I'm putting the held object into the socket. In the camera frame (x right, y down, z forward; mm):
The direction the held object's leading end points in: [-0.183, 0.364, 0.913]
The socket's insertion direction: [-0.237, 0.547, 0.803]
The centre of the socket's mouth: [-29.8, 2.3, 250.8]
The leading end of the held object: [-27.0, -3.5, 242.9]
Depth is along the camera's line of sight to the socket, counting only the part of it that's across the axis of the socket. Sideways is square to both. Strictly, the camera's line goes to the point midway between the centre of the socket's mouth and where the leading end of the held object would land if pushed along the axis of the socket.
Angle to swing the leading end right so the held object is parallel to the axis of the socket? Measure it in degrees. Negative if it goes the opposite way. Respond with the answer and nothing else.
-1

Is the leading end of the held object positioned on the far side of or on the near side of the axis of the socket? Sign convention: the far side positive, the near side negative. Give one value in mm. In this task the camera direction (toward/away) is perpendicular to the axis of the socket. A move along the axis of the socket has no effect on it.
+0.4

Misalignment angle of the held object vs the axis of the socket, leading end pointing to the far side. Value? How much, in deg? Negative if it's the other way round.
+13
